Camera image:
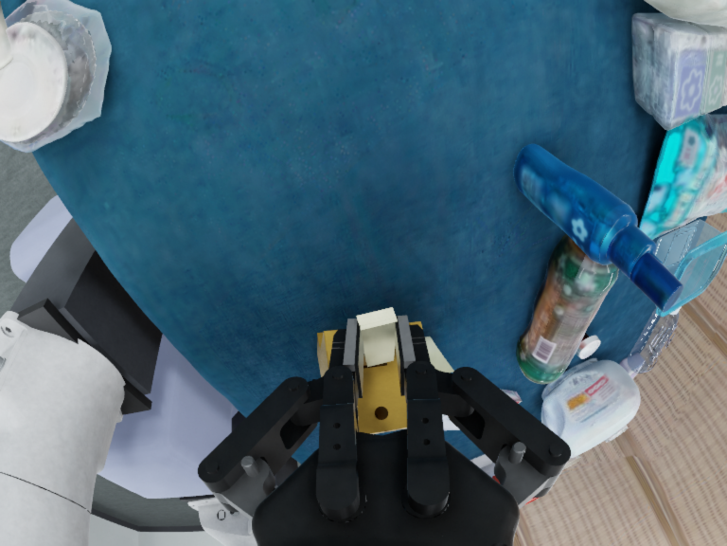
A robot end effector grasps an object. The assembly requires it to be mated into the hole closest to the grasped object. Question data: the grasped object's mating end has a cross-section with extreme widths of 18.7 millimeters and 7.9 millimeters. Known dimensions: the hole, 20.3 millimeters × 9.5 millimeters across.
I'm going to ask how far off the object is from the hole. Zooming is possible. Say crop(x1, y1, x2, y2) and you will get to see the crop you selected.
crop(350, 310, 460, 420)
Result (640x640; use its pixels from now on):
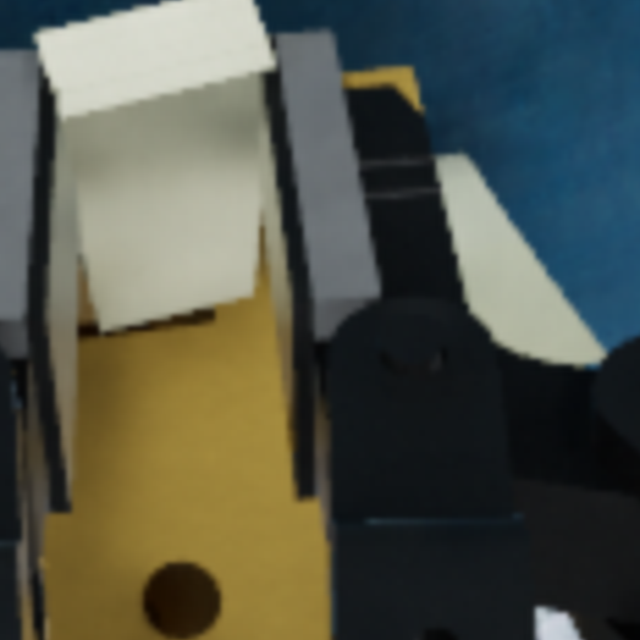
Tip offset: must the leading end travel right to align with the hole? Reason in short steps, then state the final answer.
Leading end at [168, 283], hole at [129, 295]
Gap along the axis ≈ 5.4 mm
Pushed straight in, it lands at [159, 294]
Its miss has a component of 30.7 px right
Scale that way ≈ 8.14 px/mm
Offset = 30.7 / 8.14 = 3.8 mm
Final answer: No
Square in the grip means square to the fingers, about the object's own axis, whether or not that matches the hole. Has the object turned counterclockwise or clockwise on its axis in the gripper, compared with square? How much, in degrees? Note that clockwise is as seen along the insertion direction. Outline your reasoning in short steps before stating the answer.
Across its leading end, its midline runs from [92, 301] to [245, 264]
Square in the fingers, that would run from [90, 287] to [247, 278]
So it's rolled about 11° counterclockwise
Final answer: 11 degrees counterclockwise
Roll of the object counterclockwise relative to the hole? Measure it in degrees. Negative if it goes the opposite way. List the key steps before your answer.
Across its leading end, its midline runs from [92, 301] to [245, 264]
Matched to the hole, that would run from [91, 296] to [246, 269]
So it's rolled about 4° counterclockwise
Final answer: 4
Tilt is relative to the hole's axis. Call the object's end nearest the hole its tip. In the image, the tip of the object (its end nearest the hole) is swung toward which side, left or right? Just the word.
right
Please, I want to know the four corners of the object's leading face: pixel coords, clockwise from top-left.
[84, 271], [236, 233], [253, 294], [99, 332]
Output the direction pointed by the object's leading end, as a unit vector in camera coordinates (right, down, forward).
[0.06, 0.48, 0.87]
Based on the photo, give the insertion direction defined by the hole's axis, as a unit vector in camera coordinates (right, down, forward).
[-0.16, 0.47, 0.87]
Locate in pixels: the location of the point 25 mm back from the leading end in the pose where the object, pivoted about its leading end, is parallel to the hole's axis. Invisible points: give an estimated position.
[216, 224]
